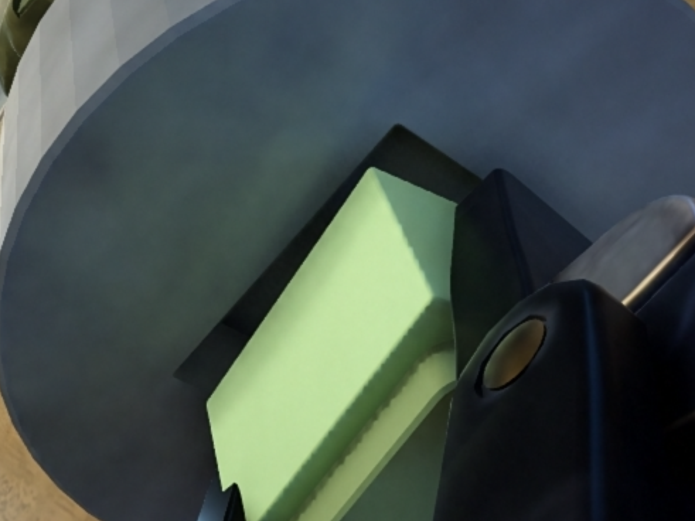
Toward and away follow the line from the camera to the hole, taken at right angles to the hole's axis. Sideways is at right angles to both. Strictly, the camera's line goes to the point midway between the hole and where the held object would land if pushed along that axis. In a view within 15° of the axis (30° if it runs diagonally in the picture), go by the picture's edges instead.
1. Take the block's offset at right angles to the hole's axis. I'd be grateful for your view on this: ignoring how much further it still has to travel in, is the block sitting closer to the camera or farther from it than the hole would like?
closer
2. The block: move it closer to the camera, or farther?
Farther
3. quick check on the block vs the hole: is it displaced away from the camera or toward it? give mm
toward the camera, 3.2 mm
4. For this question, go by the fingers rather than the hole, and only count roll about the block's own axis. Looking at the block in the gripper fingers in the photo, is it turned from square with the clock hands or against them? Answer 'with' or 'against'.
against
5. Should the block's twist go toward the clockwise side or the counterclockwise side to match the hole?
clockwise
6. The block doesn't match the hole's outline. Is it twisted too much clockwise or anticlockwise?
anticlockwise
